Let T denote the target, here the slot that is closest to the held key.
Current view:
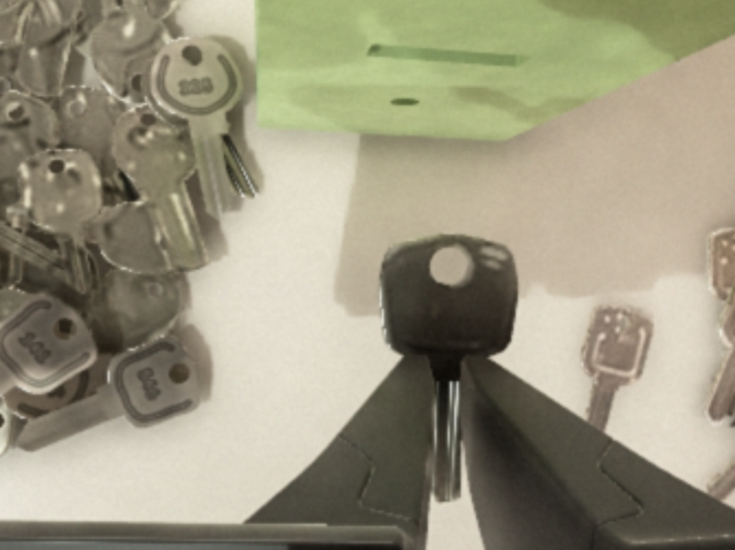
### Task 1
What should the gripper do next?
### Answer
Tilt the held key's back end 5.6 deg towards the camera, pivoting on its leading end. Turn it 9.3 deg clockwise, as seen from its back end. Shift the held key 3.1 mm away from the camera. Then guide it straight in.
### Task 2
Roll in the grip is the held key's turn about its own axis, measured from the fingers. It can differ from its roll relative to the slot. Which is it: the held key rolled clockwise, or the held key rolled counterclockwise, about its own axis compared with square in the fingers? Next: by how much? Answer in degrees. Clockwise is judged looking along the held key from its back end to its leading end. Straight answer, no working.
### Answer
Clockwise, 0.7 deg
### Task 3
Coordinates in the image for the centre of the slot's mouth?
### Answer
[448, 56]
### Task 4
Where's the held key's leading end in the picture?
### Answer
[449, 233]
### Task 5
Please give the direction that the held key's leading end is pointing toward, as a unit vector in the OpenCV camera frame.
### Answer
[0.01, -0.99, -0.11]
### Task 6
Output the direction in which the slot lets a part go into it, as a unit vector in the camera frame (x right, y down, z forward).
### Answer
[0.02, -1.00, -0.01]
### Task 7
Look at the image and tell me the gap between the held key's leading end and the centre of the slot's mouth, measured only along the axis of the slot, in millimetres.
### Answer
30.4 mm
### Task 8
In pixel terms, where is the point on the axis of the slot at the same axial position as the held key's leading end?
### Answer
[444, 233]
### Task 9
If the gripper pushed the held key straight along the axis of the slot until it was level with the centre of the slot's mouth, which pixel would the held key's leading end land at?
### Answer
[454, 50]
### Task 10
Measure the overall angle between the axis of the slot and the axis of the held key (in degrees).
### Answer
5.6 deg
